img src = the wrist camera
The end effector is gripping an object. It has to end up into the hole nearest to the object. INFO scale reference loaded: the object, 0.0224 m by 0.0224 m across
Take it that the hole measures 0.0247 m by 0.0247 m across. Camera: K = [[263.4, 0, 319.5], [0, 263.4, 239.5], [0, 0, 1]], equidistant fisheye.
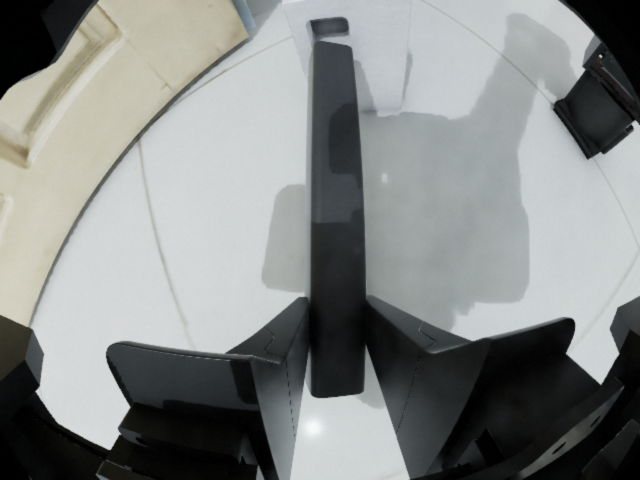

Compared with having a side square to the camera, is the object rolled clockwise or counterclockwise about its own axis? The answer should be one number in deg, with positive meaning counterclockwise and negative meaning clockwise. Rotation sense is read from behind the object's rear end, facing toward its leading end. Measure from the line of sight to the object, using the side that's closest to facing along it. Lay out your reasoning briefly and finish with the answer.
Across its leading end, its midline runs from (310, 53) to (348, 59)
Square to the camera, that would run from (310, 56) to (349, 55)
So it's rolled about 15° clockwise
=> -15
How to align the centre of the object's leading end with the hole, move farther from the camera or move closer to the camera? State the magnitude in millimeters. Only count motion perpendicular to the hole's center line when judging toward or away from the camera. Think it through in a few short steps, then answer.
Leading end at (329, 55), hole at (328, 34)
Gap along the axis ≈ 15.3 mm
Pushed straight in, it lands at (329, 42)
Its miss has a component of 8.0 px farther from the camera
Scale that way ≈ 1.25 px/mm
Offset = 8.0 / 1.25 = 6.4 mm
=> Closer, 6.4 mm
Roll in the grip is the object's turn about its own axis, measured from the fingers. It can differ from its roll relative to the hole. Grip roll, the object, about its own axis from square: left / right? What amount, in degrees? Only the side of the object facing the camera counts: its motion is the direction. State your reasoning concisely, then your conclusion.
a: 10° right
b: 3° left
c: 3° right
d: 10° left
Across its leading end, its midline runs from (310, 53) to (348, 59)
Square in the fingers, that would run from (310, 55) to (349, 57)
So it's rolled about 10° right
=> a
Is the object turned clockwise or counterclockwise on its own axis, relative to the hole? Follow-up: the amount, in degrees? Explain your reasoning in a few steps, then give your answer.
Across its leading end, its midline runs from (310, 53) to (348, 59)
Matched to the hole, that would run from (310, 58) to (349, 54)
So it's rolled about 21° clockwise
=> Clockwise, 21°
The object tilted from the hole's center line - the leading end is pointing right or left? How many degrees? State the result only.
Left, 1°
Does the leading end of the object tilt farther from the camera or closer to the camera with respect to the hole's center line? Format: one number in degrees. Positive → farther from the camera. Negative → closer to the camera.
-4
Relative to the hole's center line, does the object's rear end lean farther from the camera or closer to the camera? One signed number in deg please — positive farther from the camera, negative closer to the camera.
4
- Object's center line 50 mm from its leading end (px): (331, 122)
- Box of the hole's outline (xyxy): [304, 16, 351, 51]
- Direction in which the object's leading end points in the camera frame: [0.00, -0.99, 0.15]
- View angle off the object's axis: 41°
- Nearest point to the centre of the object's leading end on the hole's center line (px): (328, 47)
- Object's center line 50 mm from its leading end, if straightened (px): (329, 118)
